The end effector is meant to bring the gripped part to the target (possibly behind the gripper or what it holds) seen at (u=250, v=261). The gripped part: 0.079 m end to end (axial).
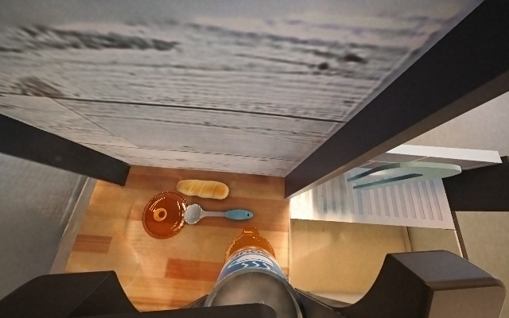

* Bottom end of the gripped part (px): (251, 279)
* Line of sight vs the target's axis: 15°
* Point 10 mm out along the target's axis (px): (250, 263)
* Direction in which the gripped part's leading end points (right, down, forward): [-0.04, 0.31, 0.95]

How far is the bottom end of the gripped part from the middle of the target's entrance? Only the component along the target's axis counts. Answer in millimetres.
Can't tell exactly at this size: roughly 95 to 127 mm. A closer look would settle it.
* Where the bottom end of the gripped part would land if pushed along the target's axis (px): (250, 254)

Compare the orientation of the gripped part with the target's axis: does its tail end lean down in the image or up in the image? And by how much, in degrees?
1° up

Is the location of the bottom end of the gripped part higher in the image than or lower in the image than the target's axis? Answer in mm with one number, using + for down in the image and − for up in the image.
-10.6

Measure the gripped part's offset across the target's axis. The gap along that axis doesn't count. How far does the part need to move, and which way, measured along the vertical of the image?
10.6 mm toward the bottom
